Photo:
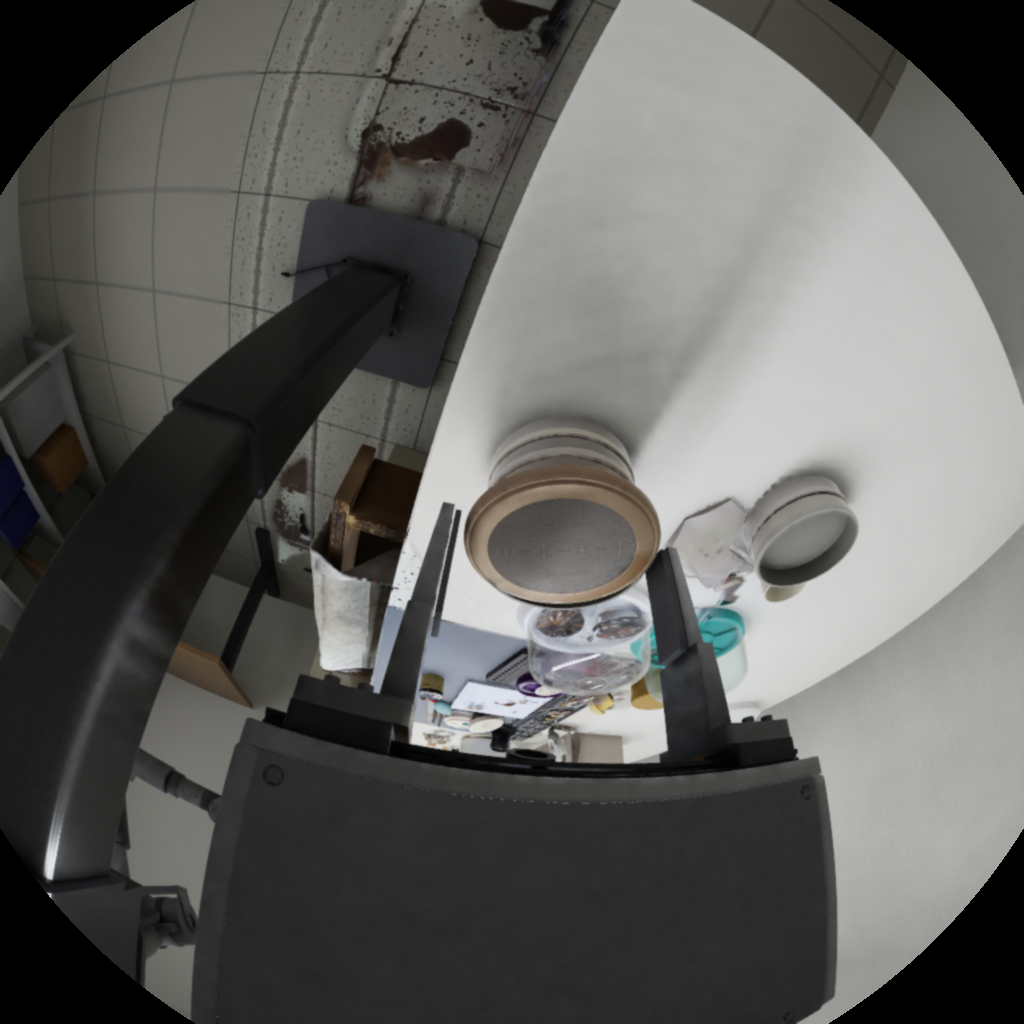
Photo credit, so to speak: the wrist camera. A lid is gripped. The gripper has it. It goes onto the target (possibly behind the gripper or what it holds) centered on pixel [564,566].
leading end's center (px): (562, 541)
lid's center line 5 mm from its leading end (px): (562, 552)
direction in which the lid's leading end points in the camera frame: [0.05, -0.71, 0.70]
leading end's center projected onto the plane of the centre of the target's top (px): (562, 539)
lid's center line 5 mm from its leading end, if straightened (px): (562, 552)
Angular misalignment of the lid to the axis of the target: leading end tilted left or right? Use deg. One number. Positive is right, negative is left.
0
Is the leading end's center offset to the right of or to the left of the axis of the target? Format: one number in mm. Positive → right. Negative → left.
-1
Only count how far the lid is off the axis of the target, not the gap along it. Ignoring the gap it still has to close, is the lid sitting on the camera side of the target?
Yes
